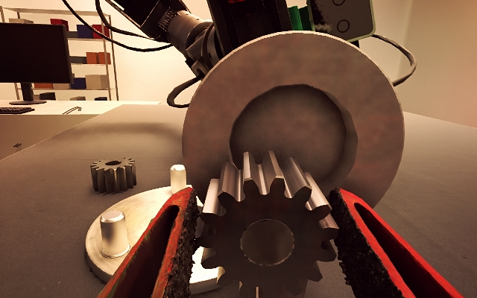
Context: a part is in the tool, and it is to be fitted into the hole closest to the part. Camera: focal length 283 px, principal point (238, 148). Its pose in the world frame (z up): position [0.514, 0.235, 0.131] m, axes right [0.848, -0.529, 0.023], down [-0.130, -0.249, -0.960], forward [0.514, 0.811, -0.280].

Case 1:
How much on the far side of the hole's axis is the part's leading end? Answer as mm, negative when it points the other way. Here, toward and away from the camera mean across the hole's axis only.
16
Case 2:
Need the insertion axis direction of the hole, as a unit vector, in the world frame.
[0.54, 0.84, 0.00]
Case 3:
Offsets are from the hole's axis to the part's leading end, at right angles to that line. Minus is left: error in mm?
-17 mm
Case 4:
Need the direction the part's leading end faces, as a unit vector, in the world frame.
[0.54, 0.84, 0.00]
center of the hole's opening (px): (292, 149)
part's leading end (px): (261, 203)
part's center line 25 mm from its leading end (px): (267, 242)
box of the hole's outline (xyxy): [228, 84, 356, 208]
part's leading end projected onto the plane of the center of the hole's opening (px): (260, 199)
